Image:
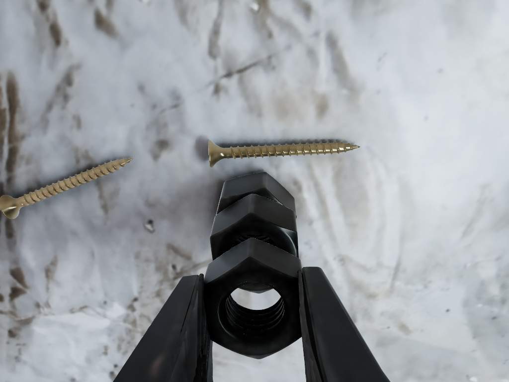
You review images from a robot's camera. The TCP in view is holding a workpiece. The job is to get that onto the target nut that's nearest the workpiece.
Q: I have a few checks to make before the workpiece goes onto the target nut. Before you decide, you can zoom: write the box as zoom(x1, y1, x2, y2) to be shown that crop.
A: zoom(150, 172, 360, 382)
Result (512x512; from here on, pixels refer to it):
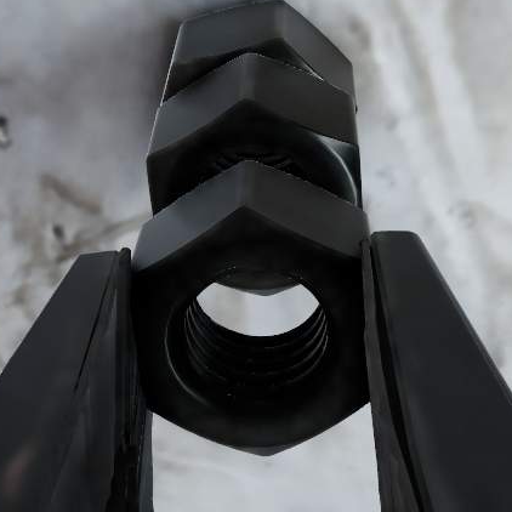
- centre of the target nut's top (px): (256, 209)
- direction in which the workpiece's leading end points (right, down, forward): [0.03, -0.29, 0.96]
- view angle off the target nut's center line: 35 degrees
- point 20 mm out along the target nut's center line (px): (248, 353)
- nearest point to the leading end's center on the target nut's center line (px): (254, 248)
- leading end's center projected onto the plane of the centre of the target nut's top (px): (260, 232)
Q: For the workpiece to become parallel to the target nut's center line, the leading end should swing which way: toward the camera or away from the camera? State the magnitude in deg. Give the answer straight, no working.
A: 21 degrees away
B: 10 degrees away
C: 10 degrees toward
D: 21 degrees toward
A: C
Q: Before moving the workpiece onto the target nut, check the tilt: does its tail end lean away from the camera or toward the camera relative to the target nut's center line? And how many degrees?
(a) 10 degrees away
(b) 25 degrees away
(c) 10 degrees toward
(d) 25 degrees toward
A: c
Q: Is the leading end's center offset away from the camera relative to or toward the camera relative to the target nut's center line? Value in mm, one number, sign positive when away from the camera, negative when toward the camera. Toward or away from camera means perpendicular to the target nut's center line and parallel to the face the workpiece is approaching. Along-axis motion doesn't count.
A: 2.8
